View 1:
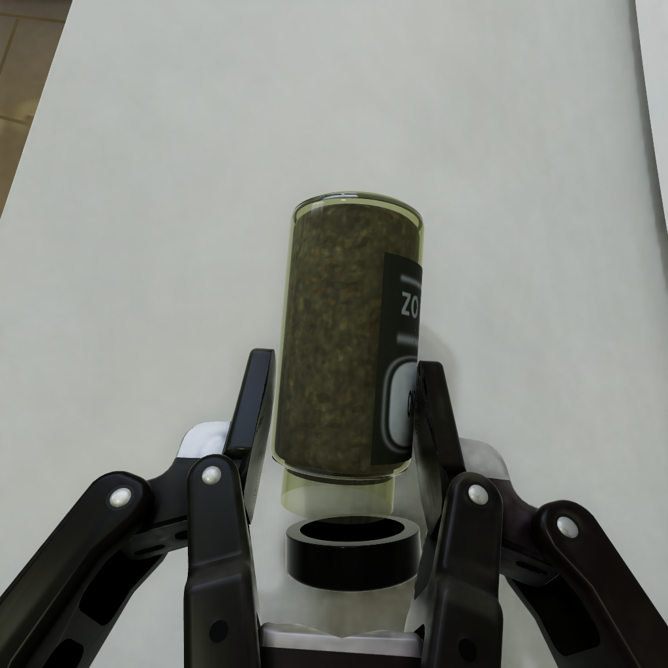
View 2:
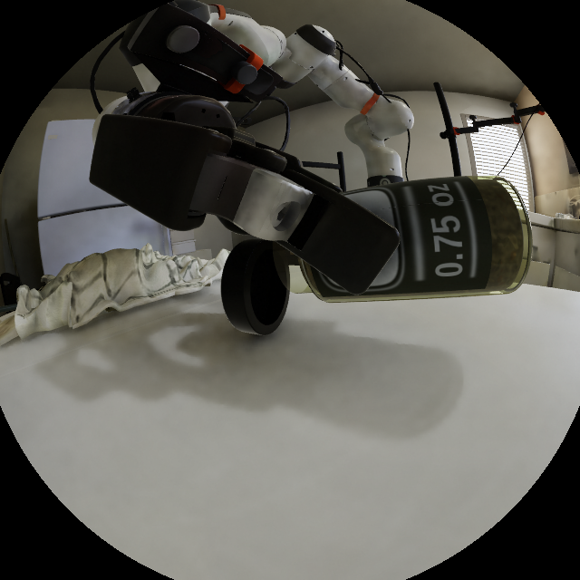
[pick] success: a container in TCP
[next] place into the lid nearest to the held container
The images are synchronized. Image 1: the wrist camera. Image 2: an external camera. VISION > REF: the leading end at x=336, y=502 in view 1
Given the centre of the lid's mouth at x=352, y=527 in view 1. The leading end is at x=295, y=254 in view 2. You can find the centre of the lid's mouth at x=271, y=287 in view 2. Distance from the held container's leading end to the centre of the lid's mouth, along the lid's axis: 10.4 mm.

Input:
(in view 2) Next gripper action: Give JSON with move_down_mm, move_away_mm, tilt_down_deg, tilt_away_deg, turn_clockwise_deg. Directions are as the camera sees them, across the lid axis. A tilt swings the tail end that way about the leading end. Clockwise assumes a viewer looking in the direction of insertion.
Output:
{"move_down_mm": 14.8, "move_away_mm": -2.3, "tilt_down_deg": 7, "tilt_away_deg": 8, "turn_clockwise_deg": 0}
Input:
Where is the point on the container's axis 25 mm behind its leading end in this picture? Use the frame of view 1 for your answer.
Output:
x=342, y=420
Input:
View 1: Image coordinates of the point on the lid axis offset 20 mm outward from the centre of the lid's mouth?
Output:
x=349, y=465
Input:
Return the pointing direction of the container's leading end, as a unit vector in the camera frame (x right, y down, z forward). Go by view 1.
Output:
[-0.08, 0.99, -0.09]
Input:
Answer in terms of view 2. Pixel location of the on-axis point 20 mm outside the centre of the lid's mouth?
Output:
x=313, y=289
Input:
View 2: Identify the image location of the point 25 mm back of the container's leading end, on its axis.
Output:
x=349, y=247
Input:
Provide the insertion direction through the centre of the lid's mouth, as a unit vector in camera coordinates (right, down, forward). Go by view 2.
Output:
[-0.92, -0.05, 0.39]
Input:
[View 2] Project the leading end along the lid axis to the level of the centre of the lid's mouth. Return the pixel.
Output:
x=274, y=255
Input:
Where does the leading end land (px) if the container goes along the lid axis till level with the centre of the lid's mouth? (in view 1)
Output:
x=337, y=539
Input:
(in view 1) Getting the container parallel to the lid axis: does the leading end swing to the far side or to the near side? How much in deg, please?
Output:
near side, 7.9°
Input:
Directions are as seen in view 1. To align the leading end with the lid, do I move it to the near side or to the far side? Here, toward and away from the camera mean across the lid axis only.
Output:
far side
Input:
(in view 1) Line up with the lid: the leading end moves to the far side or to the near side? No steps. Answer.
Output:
far side
